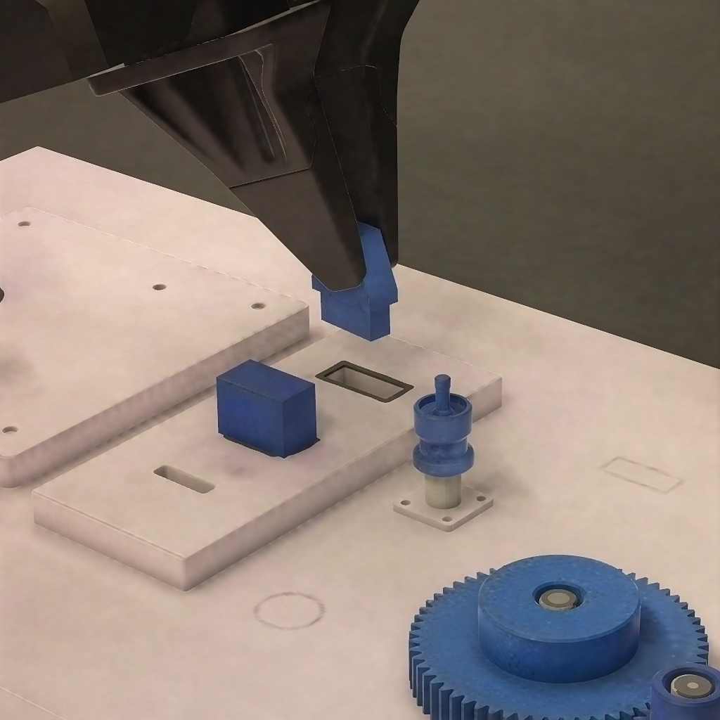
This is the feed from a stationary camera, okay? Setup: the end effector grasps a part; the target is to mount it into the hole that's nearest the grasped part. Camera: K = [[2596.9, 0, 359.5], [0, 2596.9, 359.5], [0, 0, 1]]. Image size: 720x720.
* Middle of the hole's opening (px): (364, 381)
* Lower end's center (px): (355, 326)
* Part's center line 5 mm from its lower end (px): (355, 308)
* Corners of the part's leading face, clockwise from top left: (321, 319), (340, 311), (390, 334), (371, 342)
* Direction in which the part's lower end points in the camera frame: [0.02, 0.90, 0.43]
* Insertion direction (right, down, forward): [0.02, 0.90, 0.44]
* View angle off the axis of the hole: 63°
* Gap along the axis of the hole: 14.3 mm
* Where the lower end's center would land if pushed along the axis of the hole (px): (356, 378)
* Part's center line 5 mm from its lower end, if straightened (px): (355, 308)
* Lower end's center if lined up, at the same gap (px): (364, 330)

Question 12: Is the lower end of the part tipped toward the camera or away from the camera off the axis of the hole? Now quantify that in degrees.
Toward, 1°

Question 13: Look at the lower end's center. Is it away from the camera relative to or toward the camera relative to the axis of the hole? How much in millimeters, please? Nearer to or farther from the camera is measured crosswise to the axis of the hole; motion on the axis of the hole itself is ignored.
Away, 2.0 mm

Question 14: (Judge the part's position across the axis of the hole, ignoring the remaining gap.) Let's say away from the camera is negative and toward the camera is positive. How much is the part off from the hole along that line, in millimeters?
-2.0 mm

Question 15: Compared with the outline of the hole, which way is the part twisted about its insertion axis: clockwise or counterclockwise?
It's twisted clockwise.

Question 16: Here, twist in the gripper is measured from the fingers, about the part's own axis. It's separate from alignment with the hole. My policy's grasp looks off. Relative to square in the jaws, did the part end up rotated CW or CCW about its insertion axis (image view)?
CW

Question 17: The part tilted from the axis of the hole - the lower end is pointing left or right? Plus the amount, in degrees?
0°
